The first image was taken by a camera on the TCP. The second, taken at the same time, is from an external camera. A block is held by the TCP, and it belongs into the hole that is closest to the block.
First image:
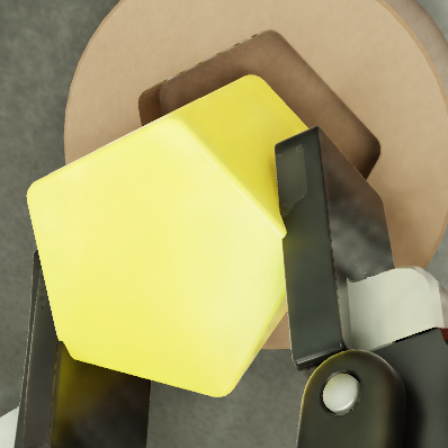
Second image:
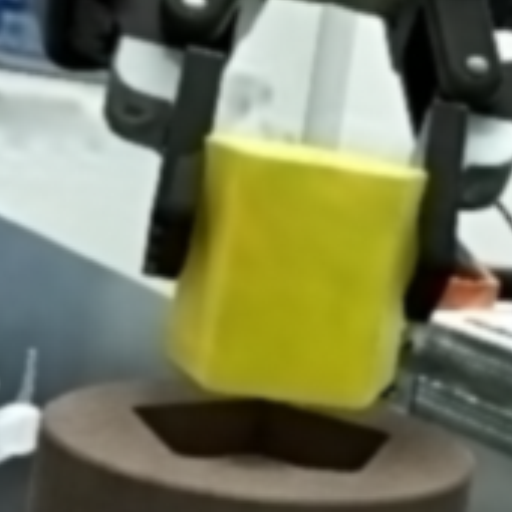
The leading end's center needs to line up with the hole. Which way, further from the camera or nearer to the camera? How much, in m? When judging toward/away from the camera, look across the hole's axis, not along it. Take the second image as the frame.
Nearer, 0.0036 m
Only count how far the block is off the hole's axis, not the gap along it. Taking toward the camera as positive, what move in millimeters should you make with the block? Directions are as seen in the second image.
3.6 mm
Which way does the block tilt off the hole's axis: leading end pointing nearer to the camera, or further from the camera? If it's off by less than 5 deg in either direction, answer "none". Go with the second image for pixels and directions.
none
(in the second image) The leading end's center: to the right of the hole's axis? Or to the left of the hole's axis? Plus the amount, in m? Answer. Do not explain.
Right, 0.0014 m
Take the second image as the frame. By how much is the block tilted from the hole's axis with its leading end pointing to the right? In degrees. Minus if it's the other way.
-1
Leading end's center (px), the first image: (238, 193)
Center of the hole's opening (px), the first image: (251, 160)
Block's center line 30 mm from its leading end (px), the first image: (178, 245)
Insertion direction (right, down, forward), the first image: [0.24, -0.28, 0.93]
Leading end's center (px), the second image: (282, 377)
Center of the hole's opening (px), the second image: (265, 431)
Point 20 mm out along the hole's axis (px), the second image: (282, 319)
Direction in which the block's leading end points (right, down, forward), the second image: [-0.18, 0.98, 0.09]
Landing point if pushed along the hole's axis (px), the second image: (274, 427)
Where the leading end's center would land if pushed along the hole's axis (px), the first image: (252, 181)
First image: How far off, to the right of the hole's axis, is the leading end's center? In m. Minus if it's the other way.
+0.0001
